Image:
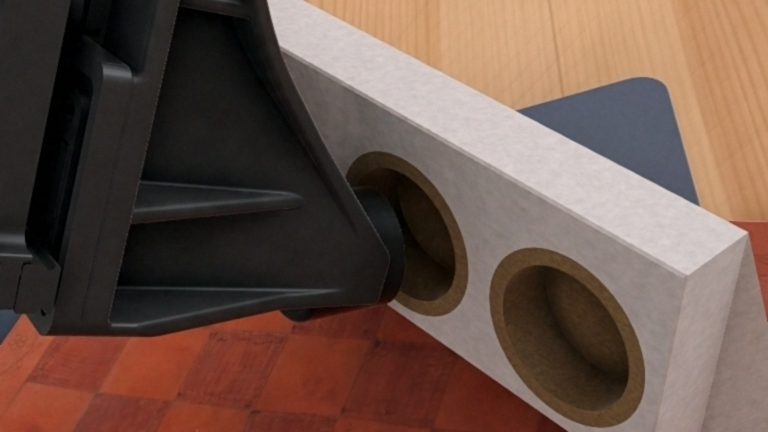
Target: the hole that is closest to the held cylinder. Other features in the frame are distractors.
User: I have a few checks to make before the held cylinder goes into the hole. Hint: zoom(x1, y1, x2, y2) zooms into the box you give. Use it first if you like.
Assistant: zoom(270, 100, 510, 340)
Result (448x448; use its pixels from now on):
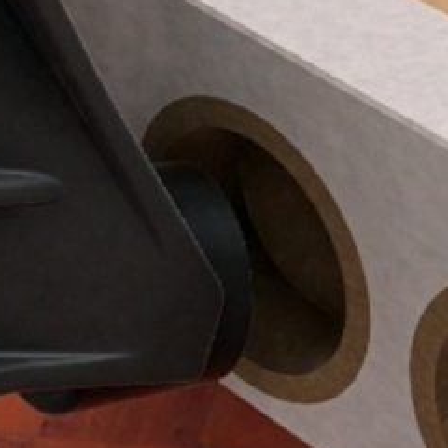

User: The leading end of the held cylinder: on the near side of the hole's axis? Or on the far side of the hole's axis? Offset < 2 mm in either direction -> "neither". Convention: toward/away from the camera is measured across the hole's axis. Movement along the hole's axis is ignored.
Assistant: Far side

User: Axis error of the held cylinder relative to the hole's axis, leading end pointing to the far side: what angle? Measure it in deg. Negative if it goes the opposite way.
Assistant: -1

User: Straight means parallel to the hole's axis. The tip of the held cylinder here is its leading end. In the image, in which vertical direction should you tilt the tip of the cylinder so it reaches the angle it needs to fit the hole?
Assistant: Up

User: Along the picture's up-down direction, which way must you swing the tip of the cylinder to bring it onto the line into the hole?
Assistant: Upward
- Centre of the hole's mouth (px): [248, 252]
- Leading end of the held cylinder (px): [193, 271]
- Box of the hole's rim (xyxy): [156, 126, 346, 375]
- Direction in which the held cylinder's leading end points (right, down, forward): [0.85, -0.14, 0.51]
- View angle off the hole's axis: 56 degrees
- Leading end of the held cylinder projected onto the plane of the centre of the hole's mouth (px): [216, 258]
